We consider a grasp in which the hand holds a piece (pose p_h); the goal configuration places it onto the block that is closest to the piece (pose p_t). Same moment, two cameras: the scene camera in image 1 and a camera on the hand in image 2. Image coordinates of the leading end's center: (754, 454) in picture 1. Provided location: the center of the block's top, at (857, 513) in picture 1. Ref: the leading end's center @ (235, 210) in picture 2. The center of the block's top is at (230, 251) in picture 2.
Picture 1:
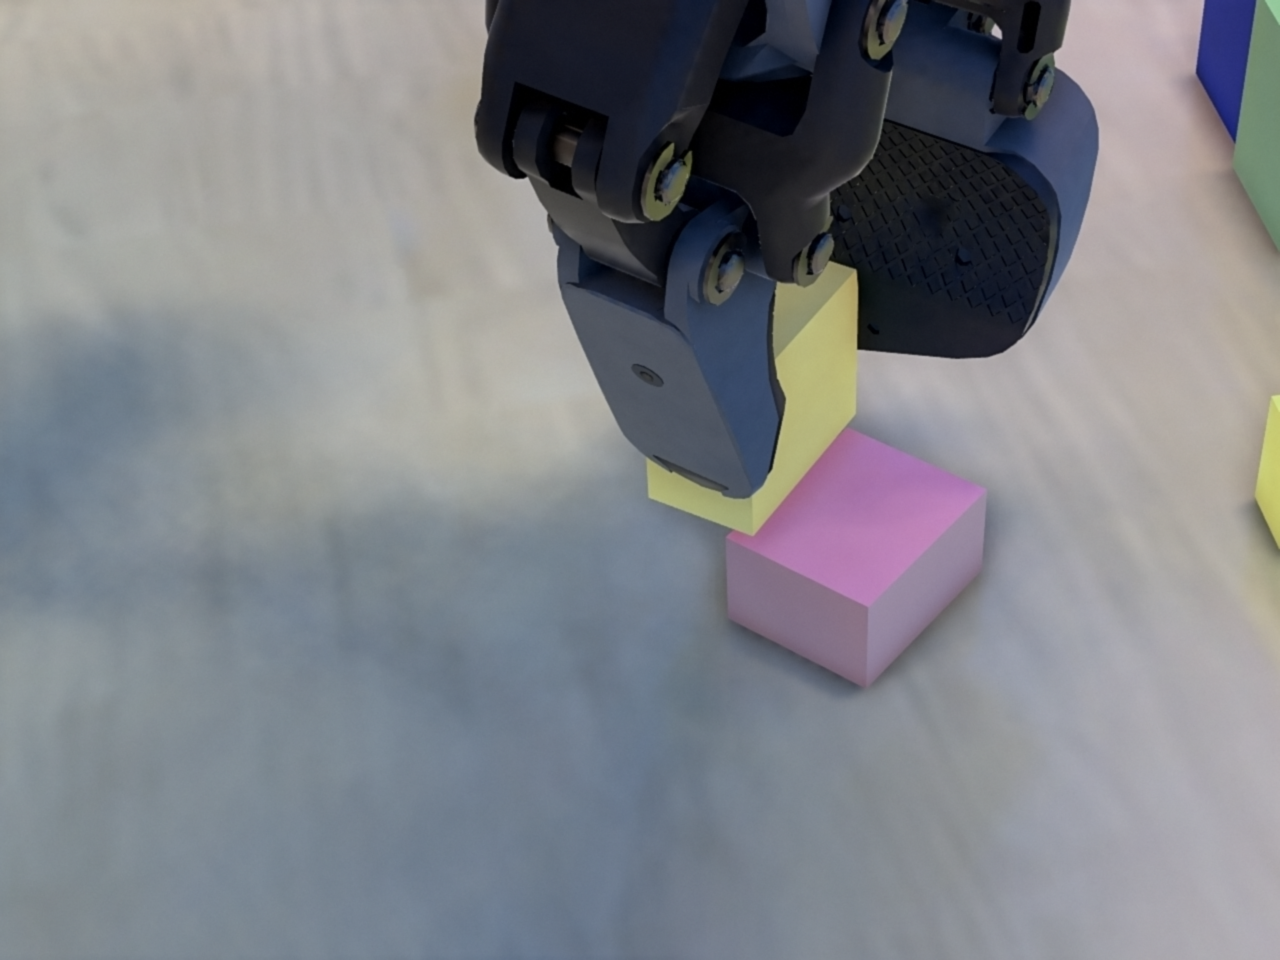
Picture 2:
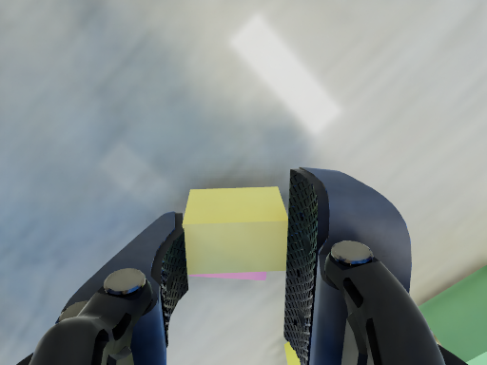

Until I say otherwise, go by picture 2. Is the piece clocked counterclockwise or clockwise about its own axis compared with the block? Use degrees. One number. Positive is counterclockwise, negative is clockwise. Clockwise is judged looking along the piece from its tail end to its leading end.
7
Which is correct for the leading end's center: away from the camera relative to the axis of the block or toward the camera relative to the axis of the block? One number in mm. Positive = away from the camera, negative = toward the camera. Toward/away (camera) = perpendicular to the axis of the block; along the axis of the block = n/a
-17.9
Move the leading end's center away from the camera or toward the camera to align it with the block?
away
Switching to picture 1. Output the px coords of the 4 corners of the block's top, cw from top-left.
(724, 537), (847, 426), (988, 489), (868, 607)
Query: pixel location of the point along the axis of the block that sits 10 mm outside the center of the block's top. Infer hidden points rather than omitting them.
(858, 458)
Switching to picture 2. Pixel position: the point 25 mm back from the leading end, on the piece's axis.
(236, 246)
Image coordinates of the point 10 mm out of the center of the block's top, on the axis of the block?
(230, 266)
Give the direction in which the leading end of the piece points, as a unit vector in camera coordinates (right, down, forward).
[-0.03, -0.36, 0.93]
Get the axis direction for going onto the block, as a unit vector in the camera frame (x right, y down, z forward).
[-0.04, -0.36, 0.93]
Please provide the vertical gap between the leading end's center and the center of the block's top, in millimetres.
1.7 mm
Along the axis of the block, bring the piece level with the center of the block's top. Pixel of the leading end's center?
(234, 208)
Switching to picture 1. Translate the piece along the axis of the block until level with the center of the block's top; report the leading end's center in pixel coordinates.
(754, 464)
